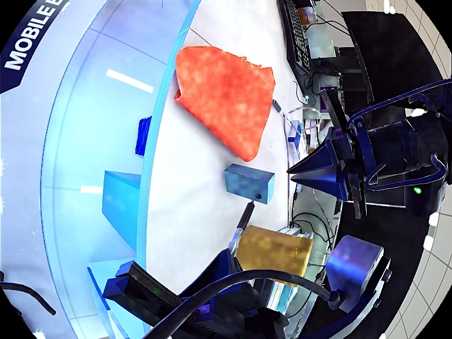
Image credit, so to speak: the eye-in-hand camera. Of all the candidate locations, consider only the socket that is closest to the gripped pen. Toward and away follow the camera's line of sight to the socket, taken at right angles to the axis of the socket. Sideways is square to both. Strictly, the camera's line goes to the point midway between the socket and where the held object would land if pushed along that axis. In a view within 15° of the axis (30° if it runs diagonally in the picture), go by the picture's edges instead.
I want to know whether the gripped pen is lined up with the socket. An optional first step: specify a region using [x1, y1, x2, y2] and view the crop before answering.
[200, 140, 300, 240]
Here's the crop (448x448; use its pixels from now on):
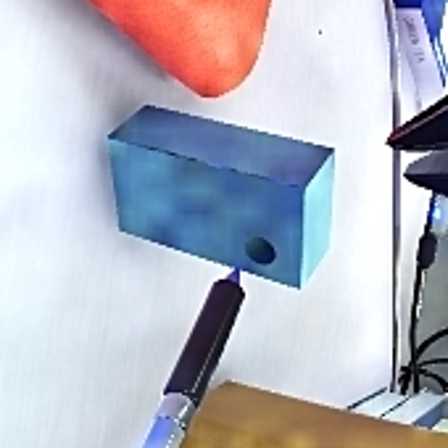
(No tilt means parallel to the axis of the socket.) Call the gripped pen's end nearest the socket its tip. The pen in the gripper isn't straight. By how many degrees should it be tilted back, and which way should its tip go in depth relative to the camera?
6°, tip toward the camera
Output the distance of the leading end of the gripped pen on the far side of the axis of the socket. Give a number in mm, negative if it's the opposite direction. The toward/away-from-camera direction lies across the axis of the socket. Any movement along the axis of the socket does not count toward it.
-4.2
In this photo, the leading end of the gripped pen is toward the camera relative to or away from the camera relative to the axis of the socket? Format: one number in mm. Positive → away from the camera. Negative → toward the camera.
-4.2
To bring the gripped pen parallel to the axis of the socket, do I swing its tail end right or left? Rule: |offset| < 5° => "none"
Left
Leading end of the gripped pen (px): [237, 268]
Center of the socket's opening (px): [259, 250]
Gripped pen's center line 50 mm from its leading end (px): [182, 396]
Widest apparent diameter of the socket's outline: 34 px
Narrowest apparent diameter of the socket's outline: 24 px
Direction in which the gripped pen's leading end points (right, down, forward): [0.38, -0.50, 0.78]
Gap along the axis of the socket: 14.9 mm
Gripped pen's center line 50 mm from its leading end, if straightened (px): [143, 384]
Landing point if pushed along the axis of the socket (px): [260, 239]
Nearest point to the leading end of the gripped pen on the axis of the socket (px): [237, 279]
